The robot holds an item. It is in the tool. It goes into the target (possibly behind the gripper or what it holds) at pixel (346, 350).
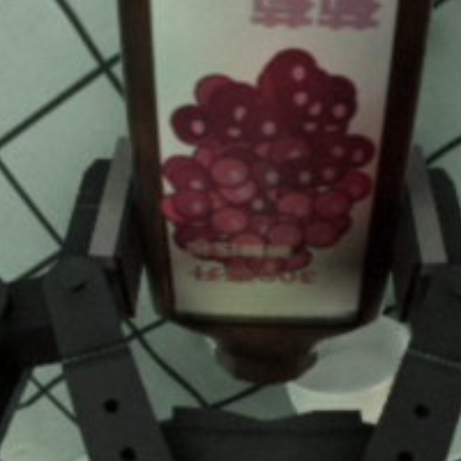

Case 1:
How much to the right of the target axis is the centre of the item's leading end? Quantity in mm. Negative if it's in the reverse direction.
-21.2
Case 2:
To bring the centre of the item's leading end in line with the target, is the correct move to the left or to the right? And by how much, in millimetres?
Right, 21.2 mm
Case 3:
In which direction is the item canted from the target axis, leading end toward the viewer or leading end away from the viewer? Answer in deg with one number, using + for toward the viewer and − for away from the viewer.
-18
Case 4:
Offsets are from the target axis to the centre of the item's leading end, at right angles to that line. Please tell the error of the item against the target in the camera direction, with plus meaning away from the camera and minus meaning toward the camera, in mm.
+4.7 mm
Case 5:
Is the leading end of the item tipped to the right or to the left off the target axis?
Left
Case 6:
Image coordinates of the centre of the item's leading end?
(265, 341)
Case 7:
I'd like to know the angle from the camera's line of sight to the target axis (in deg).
52 degrees
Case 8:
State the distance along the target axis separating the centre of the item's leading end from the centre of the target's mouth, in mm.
6.3 mm
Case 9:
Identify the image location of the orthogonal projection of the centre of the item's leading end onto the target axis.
(342, 333)
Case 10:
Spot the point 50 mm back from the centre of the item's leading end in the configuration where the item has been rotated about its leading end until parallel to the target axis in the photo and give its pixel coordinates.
(225, 186)
